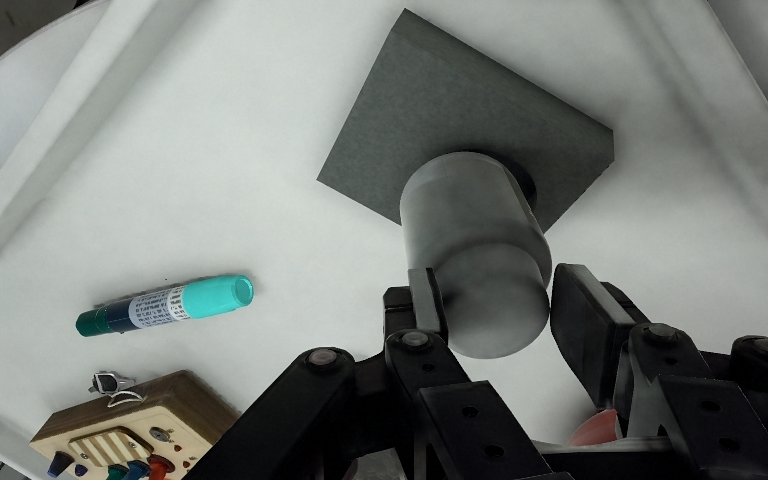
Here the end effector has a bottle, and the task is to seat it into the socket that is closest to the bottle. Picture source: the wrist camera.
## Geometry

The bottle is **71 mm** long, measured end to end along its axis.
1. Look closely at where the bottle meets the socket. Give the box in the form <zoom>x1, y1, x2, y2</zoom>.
<zoom>270, 30, 640, 400</zoom>
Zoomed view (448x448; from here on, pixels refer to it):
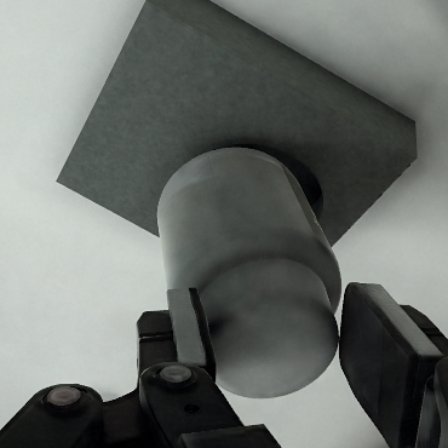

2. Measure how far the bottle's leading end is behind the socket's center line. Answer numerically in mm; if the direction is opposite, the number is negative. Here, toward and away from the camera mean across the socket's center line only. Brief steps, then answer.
Leading end at (228,208), socket at (250,200)
Gap along the axis ≈ 10.3 mm
Pushed straight in, it lands at (233,189)
Its miss has a component of 6.9 px toward the viewer
Scale that way ≈ 2.55 px/mm
Offset = 6.9 / 2.55 = 2.7 mm
Answer: -2.7

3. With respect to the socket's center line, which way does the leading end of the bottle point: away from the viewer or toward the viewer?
away

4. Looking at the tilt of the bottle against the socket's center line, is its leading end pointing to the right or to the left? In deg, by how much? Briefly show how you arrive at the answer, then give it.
Leading end at (228,208)
50 mm back along its center line: (256,295)
If it were straight, that would be at (196,323)
The difference has a component of 50.7 px to the right
At about 4.0 px/mm, that's 50.7 / 4.0 = 12.7 mm
Its back end leans asin(12.7 / 50) = 15° that way, so its leading end points to the left
Answer: 15° left

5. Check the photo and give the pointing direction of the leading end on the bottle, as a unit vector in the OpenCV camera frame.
[-0.03, -0.49, 0.87]

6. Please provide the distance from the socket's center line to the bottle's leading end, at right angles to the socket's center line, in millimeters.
6.6
